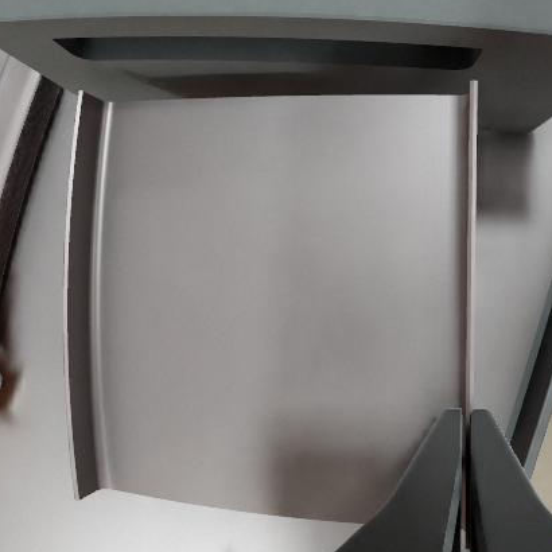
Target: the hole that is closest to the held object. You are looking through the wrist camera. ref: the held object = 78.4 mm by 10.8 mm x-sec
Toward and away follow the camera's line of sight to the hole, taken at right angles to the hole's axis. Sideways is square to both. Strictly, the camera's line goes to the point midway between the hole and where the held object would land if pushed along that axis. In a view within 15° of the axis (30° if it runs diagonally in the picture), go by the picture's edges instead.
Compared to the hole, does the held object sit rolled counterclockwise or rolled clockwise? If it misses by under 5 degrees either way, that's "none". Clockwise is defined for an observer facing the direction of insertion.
counterclockwise
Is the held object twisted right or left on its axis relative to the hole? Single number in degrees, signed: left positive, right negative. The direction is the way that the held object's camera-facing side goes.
10
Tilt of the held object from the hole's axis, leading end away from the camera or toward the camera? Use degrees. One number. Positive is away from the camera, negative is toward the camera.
1
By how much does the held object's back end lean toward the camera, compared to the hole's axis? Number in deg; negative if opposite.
1
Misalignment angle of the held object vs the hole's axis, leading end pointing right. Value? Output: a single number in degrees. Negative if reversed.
0
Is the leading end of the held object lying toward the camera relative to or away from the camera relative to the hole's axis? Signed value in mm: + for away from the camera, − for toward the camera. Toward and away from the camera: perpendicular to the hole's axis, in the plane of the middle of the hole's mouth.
0.3
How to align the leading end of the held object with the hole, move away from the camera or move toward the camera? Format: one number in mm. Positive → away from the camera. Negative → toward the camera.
-0.3
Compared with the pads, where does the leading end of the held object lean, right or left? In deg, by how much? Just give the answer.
0 degrees
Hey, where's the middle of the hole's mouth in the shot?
(260, 49)
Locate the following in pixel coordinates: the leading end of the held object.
(264, 90)
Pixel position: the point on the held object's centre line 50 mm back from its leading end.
(254, 365)
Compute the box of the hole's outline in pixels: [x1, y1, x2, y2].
[51, 38, 483, 71]
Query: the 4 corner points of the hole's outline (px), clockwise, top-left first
(51, 38), (483, 48), (469, 71), (80, 60)
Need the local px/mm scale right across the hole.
5.2
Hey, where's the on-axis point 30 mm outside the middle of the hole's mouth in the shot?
(248, 210)
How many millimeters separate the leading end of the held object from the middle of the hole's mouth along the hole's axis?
7.6 mm
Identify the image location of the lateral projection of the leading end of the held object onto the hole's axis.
(256, 89)
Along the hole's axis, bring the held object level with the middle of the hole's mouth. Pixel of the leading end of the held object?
(268, 51)
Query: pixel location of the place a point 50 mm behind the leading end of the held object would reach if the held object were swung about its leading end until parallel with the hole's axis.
(254, 364)
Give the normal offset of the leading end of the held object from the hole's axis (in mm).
1.6 mm
